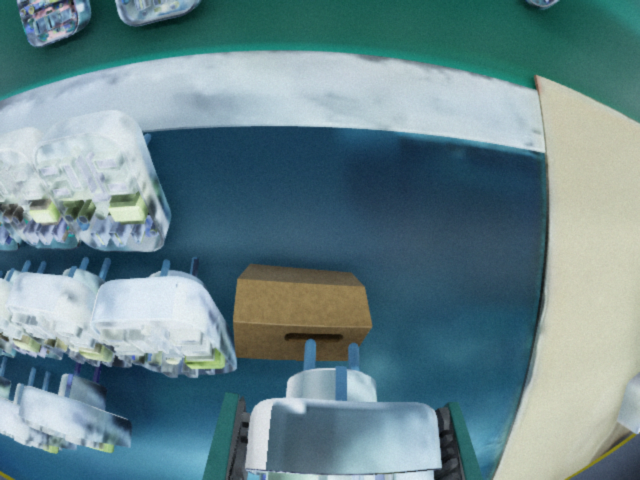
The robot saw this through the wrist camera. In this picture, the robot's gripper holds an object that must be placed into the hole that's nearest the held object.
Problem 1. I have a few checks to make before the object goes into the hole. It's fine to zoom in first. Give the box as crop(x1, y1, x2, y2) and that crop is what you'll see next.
crop(210, 260, 430, 480)
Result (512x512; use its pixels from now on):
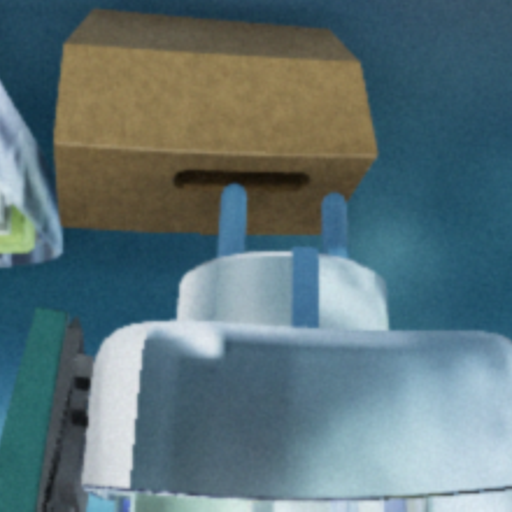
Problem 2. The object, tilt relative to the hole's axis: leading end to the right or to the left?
Right
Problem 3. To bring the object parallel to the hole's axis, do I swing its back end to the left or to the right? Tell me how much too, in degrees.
Right, 6.1°
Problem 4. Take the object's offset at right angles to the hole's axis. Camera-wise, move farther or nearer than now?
Farther
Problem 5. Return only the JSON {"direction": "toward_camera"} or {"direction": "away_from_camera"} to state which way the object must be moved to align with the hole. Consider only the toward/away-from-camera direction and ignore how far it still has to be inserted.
{"direction": "away_from_camera"}
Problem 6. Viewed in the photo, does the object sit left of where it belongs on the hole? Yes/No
No
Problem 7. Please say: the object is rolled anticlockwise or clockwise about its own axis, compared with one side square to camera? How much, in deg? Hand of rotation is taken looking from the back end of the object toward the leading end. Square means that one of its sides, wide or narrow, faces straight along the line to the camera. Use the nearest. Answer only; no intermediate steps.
Clockwise, 10.5°
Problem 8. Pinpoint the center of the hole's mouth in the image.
[242, 181]
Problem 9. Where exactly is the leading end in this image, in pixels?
[284, 190]
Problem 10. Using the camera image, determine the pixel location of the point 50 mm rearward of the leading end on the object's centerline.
[279, 456]
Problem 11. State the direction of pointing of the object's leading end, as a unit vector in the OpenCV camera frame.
[0.03, -0.71, 0.70]
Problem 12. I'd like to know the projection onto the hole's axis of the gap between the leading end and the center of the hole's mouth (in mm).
3.9 mm
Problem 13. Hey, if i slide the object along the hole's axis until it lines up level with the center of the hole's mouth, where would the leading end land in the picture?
[282, 172]
